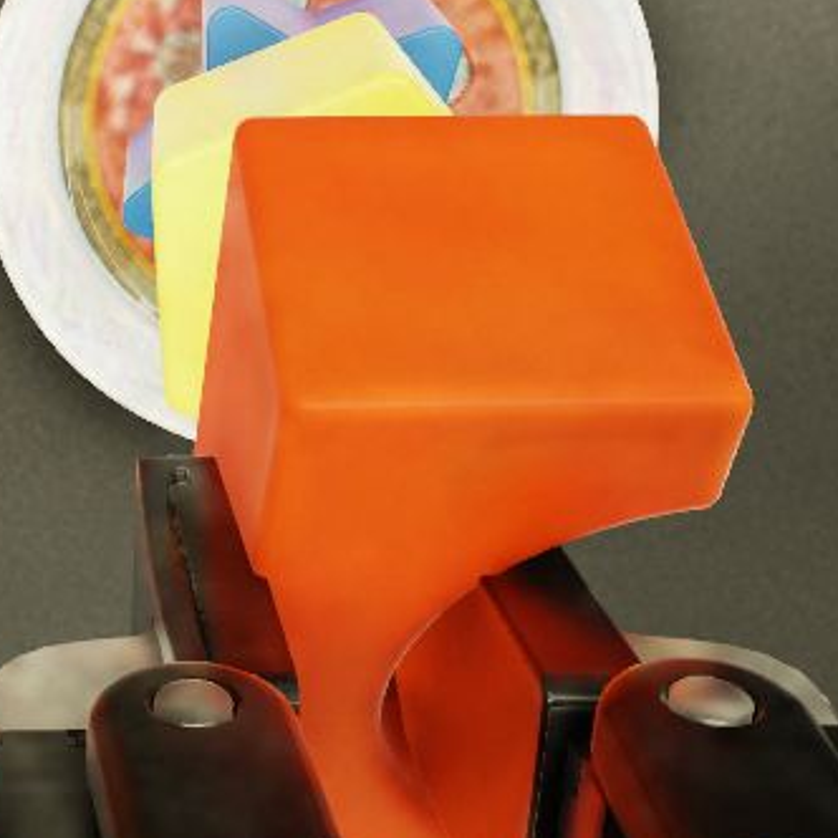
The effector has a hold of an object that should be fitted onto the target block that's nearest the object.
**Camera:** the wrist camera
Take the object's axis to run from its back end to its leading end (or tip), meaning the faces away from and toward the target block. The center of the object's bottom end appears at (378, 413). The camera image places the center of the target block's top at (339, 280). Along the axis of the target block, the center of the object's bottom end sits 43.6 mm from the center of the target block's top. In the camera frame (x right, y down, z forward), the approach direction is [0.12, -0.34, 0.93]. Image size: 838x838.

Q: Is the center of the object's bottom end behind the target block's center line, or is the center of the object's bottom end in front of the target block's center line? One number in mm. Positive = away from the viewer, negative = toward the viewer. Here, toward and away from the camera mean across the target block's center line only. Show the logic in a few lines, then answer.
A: Leading end at (378, 413), target block at (339, 280)
Gap along the axis ≈ 43.6 mm
Pushed straight on, it lands at (345, 274)
Its miss has a component of 4.5 px toward the viewer
Scale that way ≈ 9.79 px/mm
Offset = 4.5 / 9.79 = 0.5 mm
Final answer: -0.5

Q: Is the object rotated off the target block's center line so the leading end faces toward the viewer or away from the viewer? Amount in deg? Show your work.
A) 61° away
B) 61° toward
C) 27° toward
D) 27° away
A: Leading end at (378, 413)
20 mm back along its center line: (419, 603)
If it were straight, that would be at (398, 501)
The difference has a component of 116.2 px away from the viewer
At about 12.75 px/mm, that's 116.2 / 12.75 = 9.1 mm
Its back end leans asin(9.1 / 20) = 27° that way, so its leading end points toward the viewer
Final answer: C

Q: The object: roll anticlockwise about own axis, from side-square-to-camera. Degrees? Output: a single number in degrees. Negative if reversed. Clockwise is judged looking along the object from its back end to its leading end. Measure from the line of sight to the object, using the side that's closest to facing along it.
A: -17

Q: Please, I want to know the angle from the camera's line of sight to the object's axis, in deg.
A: 46°

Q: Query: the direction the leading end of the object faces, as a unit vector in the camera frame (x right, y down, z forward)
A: [-0.01, -0.72, 0.69]

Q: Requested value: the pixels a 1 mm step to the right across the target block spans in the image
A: 10.3

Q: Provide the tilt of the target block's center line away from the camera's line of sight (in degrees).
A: 15°
